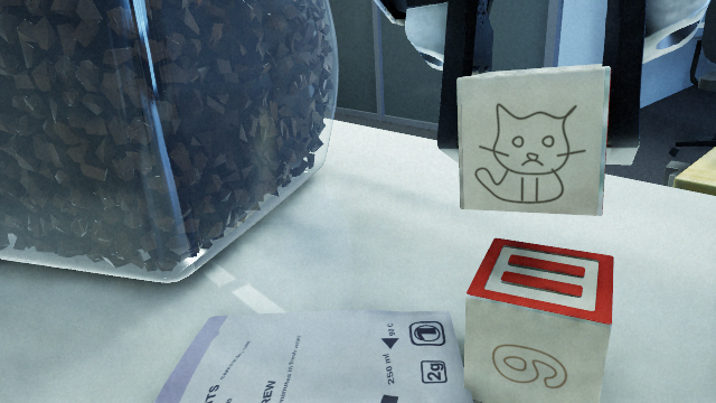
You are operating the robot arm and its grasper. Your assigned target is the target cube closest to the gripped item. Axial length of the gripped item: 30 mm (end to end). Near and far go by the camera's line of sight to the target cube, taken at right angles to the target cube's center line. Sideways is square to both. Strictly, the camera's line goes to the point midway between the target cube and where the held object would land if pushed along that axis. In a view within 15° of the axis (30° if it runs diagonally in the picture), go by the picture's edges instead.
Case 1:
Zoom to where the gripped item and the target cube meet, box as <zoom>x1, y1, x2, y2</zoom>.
<zoom>330, 0, 700, 370</zoom>
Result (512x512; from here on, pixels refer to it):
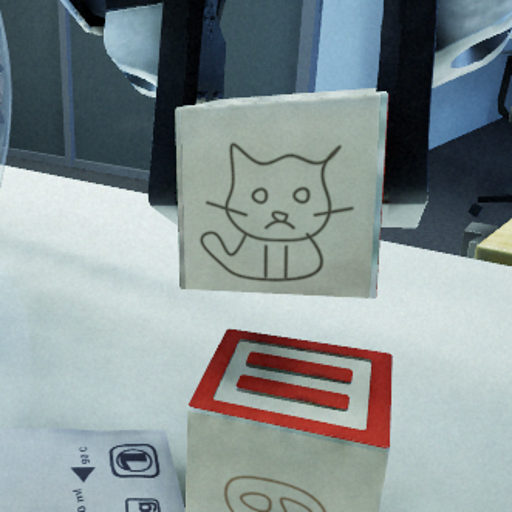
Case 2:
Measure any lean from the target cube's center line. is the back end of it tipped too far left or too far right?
left
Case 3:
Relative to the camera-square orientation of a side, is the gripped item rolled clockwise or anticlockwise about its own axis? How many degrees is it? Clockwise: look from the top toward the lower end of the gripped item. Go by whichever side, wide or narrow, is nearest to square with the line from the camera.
5° clockwise
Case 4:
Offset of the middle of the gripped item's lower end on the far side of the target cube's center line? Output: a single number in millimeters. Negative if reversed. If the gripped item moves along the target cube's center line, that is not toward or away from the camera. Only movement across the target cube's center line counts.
13.1
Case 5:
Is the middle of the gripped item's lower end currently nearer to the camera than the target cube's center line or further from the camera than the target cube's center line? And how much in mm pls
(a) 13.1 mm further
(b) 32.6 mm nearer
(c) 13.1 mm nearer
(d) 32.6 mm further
a
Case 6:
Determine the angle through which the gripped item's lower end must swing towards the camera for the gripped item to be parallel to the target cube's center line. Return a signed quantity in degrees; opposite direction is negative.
-5
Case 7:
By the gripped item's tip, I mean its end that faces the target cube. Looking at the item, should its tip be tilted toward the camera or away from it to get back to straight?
away
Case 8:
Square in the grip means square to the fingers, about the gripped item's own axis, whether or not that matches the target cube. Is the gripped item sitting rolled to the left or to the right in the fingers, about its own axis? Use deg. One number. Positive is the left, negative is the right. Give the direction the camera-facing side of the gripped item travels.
-1
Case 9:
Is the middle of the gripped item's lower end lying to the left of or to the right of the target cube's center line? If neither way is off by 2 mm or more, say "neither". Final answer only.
left
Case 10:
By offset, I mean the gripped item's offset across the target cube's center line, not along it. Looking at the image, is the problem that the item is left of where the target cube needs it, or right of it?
It's left of it.
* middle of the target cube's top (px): [295, 376]
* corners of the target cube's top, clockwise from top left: [226, 326], [394, 351], [391, 447], [185, 404]
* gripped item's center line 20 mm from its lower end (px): [283, 157]
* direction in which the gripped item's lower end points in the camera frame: [0.08, 0.96, 0.27]
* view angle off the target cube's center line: 60°
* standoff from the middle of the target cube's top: 14.0 mm
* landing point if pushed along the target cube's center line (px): [276, 339]
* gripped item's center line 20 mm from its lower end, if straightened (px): [291, 159]
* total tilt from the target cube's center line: 7°
